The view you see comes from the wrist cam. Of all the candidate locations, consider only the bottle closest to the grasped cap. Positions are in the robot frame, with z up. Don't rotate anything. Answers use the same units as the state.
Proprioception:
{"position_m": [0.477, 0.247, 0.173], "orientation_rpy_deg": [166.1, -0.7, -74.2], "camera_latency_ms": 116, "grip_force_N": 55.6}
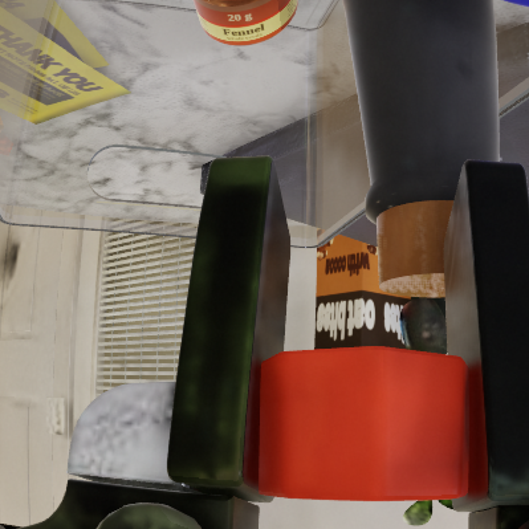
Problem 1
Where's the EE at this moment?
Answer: [0.477, 0.247, 0.173]

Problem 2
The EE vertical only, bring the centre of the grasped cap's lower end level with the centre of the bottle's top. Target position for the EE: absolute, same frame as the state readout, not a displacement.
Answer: [0.477, 0.247, 0.158]
